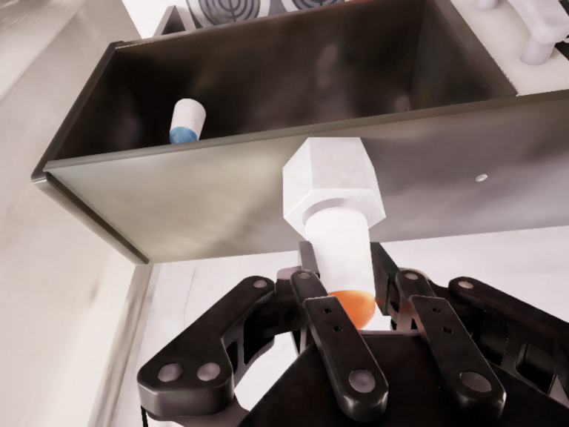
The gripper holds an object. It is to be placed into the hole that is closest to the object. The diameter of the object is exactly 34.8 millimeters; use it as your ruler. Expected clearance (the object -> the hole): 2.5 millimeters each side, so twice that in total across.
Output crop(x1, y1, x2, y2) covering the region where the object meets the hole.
crop(260, 110, 490, 340)
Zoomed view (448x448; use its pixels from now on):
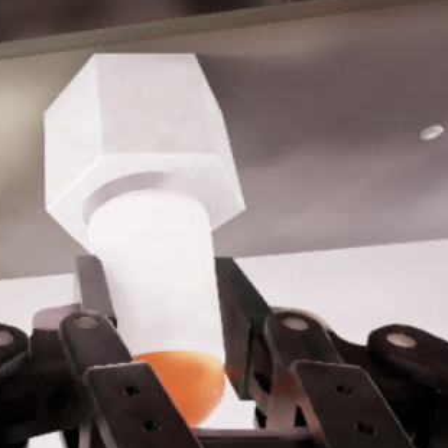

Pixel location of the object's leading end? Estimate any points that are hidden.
(146, 218)

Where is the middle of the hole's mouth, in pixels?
(146, 210)

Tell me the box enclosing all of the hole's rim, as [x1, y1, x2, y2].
[82, 171, 211, 243]

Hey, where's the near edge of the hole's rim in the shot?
(141, 172)

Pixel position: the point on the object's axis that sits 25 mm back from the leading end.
(156, 295)

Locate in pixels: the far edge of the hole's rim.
(150, 242)

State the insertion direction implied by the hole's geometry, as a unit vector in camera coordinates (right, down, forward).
[-0.01, -0.82, 0.58]

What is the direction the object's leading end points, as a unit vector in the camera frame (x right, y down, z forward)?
[-0.01, -0.83, 0.56]

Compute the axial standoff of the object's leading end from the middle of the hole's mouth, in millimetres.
7 mm

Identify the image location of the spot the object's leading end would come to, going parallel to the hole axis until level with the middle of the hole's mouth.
(144, 197)

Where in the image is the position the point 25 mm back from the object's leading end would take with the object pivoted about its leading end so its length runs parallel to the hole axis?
(156, 294)

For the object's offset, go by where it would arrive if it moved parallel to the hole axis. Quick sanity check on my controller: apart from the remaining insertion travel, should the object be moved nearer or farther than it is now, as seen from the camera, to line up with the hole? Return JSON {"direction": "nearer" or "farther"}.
{"direction": "farther"}

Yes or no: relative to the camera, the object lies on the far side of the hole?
No

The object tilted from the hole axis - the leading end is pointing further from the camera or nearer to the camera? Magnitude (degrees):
Nearer, 1°

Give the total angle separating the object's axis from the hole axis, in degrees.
1°
